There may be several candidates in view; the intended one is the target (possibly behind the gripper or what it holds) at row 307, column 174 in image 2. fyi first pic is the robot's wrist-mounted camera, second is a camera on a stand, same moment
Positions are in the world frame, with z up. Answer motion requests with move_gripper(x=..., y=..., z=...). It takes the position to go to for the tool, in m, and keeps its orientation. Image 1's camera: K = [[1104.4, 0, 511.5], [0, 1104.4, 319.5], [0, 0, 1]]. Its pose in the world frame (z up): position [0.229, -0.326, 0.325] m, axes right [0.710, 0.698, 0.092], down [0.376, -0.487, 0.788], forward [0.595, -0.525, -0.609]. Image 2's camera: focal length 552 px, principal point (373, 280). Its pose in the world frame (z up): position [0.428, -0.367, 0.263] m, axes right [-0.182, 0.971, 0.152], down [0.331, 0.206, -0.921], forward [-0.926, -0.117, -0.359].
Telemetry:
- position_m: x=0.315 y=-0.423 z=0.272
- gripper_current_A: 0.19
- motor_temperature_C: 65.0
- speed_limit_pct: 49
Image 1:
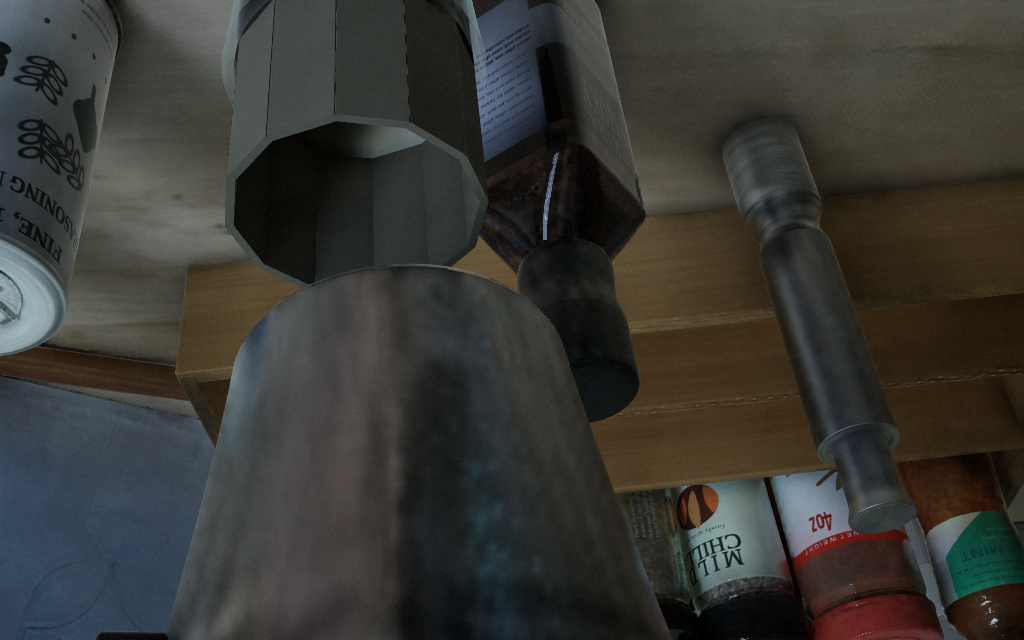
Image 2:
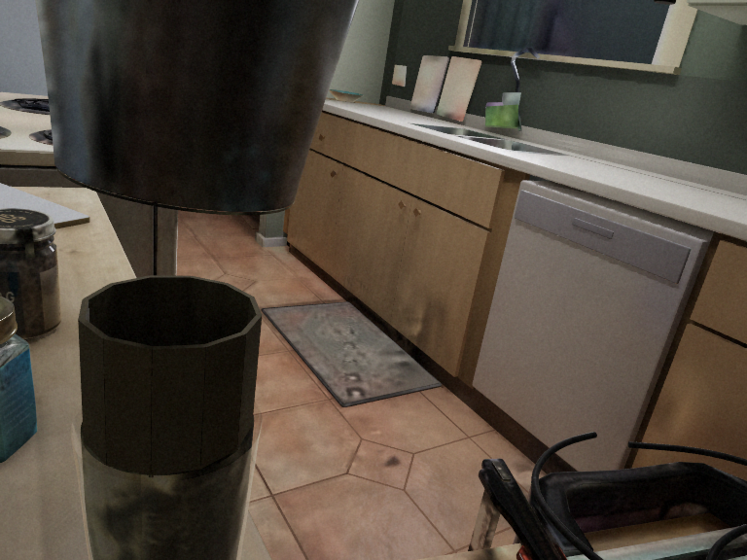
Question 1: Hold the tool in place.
move_gripper(x=0.315, y=-0.423, z=0.272)
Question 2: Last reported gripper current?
0.19 A
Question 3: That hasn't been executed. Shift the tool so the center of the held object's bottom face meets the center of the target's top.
move_gripper(x=0.310, y=-0.427, z=0.239)
